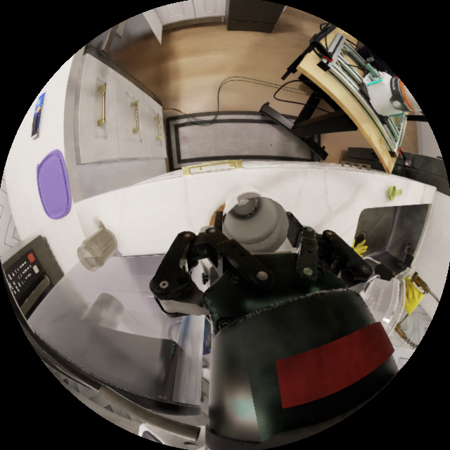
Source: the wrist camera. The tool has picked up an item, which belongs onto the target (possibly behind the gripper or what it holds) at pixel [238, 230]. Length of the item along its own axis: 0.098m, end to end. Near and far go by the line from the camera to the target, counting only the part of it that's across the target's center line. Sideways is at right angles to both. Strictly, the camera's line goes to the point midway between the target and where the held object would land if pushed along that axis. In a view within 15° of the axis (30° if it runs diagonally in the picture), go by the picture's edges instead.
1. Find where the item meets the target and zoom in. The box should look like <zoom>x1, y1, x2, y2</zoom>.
<zoom>100, 80, 330, 310</zoom>
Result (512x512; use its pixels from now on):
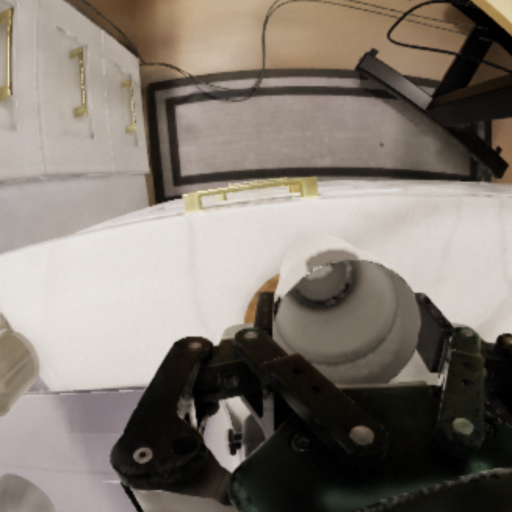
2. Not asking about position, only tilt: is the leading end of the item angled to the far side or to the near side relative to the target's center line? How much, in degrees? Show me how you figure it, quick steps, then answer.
Leading end at (320, 273)
50 mm back along its center line: (331, 297)
If it were straight, that would be at (333, 296)
The difference has a component of 0.6 px to the far side
At about 1.67 px/mm, that's 0.6 / 1.67 = 0.4 mm
Its back end leans asin(0.4 / 50) = 0° that way
Answer: 0 degrees
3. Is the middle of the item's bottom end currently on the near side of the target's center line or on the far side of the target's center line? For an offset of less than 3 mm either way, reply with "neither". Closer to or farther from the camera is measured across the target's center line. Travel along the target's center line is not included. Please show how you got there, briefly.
Leading end at (320, 273), target at (309, 333)
Gap along the axis ≈ 3.4 mm
Pushed straight on, it lands at (319, 271)
Its miss has a component of 55.0 px to the near side
Scale that way ≈ 1.29 px/mm
Offset = 55.0 / 1.29 = 42.6 mm
Answer: Near side
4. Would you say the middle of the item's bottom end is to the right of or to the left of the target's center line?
Right
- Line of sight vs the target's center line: 26 degrees
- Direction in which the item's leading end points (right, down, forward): [-0.02, -0.40, 0.91]
